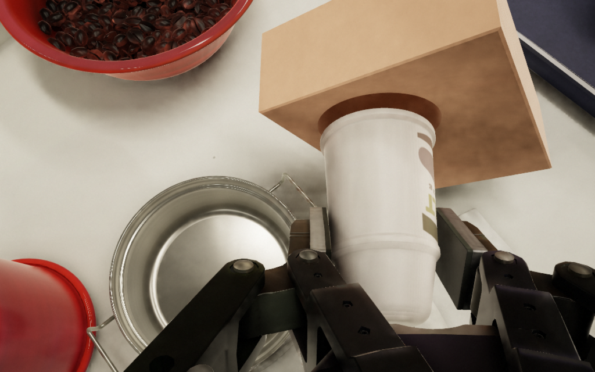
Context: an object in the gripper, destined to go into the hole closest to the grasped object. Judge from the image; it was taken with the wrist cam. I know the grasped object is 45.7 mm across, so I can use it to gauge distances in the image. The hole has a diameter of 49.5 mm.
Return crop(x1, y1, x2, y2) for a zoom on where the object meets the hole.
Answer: crop(230, 10, 560, 340)
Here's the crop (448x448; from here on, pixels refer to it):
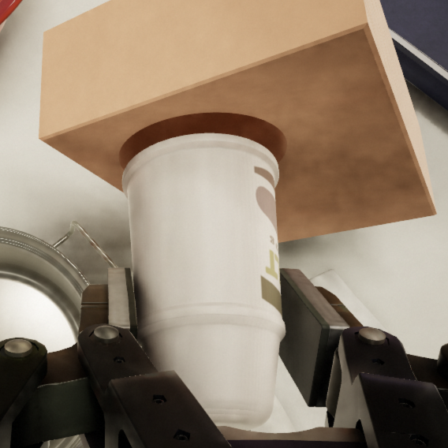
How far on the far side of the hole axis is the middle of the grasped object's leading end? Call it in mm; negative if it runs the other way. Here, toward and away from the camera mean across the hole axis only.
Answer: 1
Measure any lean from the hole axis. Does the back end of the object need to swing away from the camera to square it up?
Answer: Yes
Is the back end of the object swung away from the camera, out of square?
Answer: No
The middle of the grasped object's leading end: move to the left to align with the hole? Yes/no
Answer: no
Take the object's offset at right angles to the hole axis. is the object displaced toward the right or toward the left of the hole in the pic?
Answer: toward the left
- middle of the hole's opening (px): (200, 156)
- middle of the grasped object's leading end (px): (198, 177)
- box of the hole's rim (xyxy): [118, 112, 287, 189]
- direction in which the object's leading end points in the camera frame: [0.03, -0.90, 0.43]
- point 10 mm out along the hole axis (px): (202, 186)
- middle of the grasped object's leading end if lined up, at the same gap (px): (202, 175)
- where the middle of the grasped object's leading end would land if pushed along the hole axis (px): (197, 157)
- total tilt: 6 degrees
